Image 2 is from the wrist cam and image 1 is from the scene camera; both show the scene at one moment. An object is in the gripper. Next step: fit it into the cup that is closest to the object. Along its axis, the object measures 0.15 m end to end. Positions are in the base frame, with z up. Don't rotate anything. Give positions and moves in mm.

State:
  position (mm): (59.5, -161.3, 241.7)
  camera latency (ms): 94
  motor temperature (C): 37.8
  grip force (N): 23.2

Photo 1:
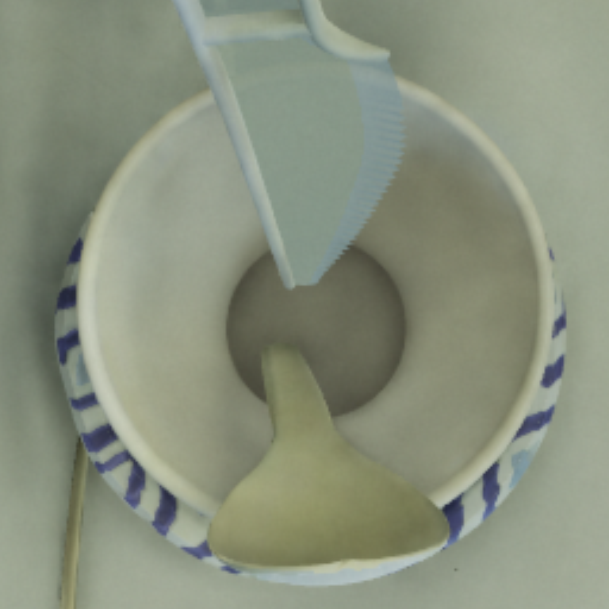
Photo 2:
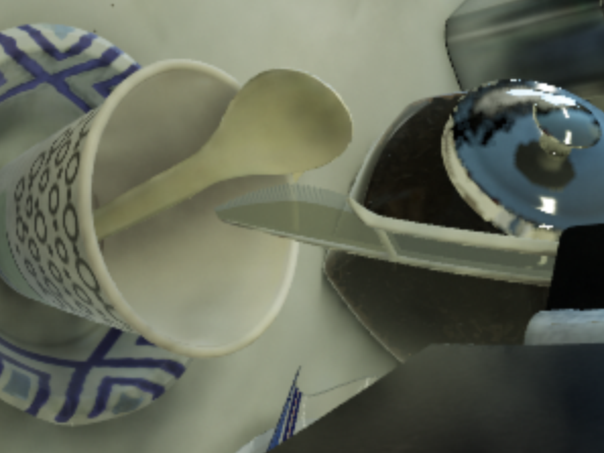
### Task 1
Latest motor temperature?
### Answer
37.8 C
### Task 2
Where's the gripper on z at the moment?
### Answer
241.7
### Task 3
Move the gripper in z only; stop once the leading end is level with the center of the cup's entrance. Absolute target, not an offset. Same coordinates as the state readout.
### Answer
(59.5, -161.3, 238.5)
